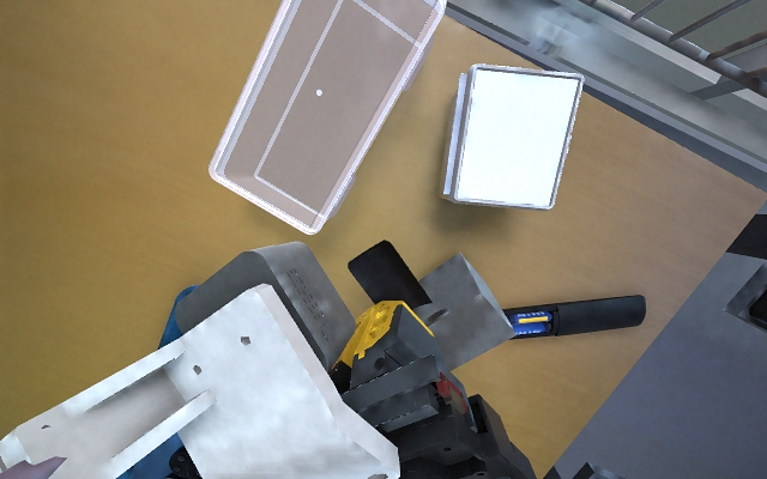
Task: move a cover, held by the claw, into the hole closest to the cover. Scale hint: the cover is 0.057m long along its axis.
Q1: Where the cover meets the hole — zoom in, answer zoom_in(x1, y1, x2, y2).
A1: zoom_in(350, 210, 500, 360)
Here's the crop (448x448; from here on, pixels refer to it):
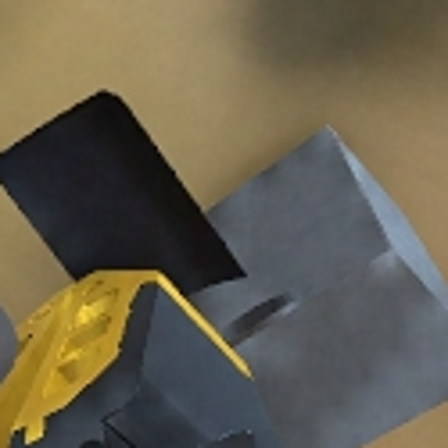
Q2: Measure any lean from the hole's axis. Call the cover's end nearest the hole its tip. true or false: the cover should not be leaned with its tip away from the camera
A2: true
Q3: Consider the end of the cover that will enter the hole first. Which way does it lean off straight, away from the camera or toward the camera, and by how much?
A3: Away from the camera, 2°
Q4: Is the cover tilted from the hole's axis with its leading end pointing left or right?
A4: Left
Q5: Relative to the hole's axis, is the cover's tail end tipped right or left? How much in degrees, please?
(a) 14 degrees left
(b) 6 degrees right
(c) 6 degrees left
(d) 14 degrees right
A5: b
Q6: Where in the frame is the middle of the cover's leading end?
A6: [182, 303]
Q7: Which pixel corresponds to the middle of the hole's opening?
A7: [246, 321]
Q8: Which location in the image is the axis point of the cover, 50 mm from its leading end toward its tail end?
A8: [64, 145]
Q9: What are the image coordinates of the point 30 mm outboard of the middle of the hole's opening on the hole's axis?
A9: [169, 237]
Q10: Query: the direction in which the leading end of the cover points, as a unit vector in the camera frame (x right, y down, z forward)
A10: [0.57, 0.80, 0.18]
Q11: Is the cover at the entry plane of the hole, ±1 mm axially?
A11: No
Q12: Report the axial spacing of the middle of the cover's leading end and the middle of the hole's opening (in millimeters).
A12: 15.1 mm
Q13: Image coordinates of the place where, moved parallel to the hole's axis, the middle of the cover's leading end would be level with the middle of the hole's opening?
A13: [221, 344]
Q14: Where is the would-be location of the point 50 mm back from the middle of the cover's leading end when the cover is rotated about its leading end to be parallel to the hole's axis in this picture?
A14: [45, 158]
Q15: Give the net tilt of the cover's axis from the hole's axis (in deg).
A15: 7 degrees
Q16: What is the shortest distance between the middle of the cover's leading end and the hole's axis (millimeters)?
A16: 8.6 mm
